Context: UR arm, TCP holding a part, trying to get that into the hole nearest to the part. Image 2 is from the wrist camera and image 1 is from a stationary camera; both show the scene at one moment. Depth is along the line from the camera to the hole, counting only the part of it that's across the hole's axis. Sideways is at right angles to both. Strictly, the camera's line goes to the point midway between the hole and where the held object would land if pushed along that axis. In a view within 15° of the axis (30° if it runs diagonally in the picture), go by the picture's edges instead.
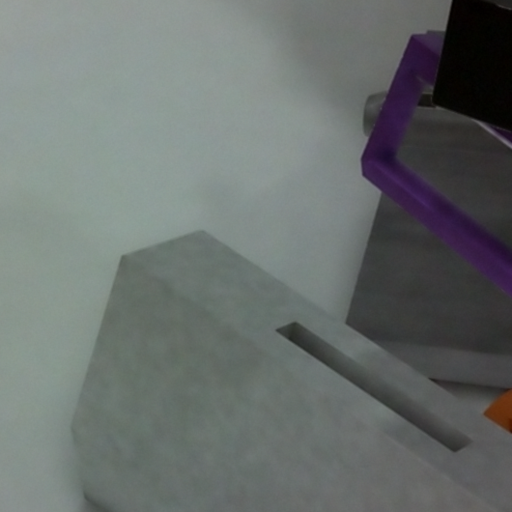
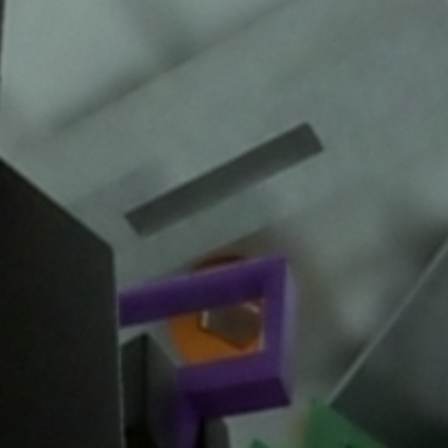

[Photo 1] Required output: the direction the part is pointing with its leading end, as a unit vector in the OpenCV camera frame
[-0.25, 0.81, 0.53]
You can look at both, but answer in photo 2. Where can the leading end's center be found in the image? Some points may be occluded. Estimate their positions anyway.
(166, 288)
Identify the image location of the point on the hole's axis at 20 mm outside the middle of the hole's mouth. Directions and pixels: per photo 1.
(409, 291)
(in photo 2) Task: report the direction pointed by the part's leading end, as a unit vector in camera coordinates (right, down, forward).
[0.20, -0.56, 0.80]
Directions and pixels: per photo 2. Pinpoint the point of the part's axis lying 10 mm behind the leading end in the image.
(157, 331)
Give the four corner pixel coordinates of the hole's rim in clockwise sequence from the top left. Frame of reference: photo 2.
(121, 214), (307, 121), (325, 149), (141, 239)
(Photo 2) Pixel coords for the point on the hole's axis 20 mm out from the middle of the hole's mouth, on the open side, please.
(213, 244)
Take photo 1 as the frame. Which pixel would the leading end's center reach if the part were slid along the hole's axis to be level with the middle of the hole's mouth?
(374, 404)
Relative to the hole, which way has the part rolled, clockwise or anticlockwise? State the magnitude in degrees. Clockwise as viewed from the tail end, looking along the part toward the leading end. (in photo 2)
12° clockwise
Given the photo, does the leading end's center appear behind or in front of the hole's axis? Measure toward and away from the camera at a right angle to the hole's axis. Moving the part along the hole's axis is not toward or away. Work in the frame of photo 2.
In front
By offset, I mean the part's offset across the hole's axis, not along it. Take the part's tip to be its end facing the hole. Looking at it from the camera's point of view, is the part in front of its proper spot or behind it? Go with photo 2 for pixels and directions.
front
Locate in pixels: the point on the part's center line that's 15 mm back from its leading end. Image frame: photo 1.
(478, 158)
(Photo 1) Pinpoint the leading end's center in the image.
(443, 235)
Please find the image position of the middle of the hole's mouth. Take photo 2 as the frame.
(220, 183)
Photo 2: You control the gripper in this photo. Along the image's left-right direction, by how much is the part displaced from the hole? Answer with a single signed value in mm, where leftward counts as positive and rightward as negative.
+6.3 mm
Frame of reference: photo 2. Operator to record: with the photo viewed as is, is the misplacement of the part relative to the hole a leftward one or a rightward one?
Leftward
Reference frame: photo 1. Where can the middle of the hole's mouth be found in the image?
(371, 384)
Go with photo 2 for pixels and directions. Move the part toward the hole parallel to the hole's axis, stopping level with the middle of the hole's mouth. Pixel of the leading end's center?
(188, 173)
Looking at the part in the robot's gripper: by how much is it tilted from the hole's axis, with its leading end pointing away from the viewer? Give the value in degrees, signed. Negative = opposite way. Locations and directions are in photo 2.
-1
